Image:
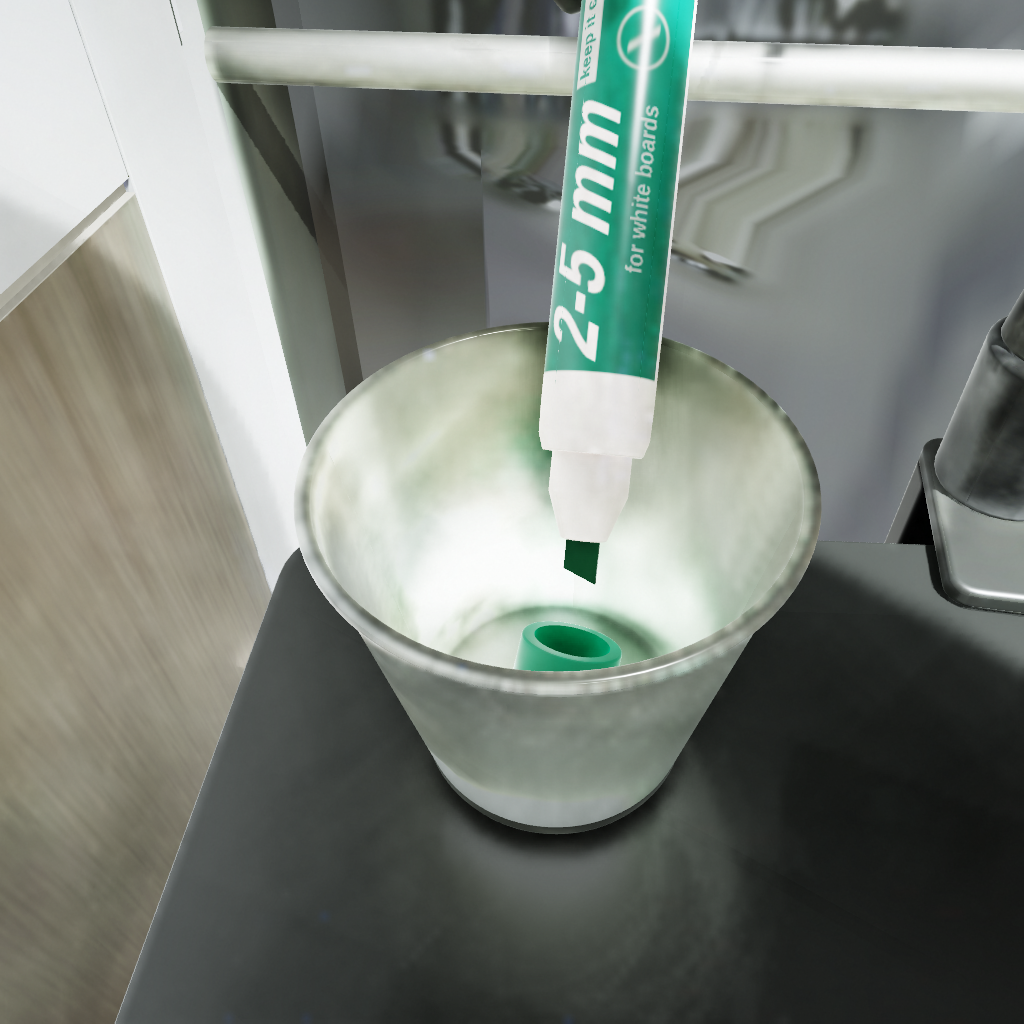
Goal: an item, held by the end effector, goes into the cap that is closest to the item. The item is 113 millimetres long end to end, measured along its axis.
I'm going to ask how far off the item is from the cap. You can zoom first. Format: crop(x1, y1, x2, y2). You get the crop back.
crop(380, 360, 740, 720)
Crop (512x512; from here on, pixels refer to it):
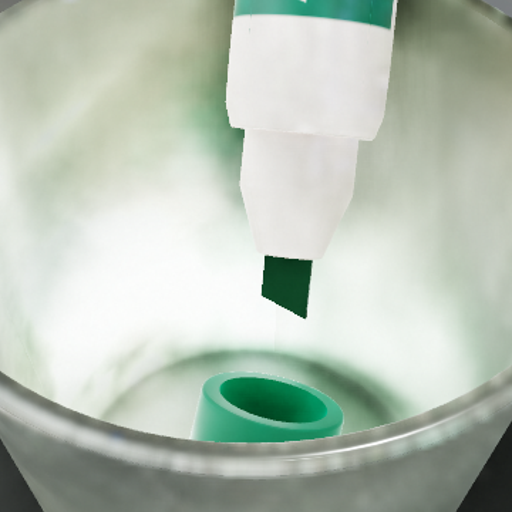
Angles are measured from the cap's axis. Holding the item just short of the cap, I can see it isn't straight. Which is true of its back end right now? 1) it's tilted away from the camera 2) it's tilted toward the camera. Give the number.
1
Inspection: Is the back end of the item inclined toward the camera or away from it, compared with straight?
The back end is inclined 9.0° away from the camera.
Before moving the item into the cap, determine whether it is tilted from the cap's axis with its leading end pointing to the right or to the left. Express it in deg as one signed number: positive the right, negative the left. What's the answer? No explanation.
6.5
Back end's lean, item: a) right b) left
b
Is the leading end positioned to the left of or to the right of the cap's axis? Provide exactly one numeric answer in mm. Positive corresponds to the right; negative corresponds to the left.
0
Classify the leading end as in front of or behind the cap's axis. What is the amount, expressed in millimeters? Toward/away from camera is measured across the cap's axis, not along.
In front, 5 mm
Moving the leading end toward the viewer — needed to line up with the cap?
No
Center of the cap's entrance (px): (273, 399)
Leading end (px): (288, 316)
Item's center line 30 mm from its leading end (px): (318, 34)
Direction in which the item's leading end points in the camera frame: [-0.10, 0.99, 0.06]
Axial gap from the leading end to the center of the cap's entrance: 11 mm
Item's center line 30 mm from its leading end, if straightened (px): (350, 38)
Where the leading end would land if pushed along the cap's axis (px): (267, 414)
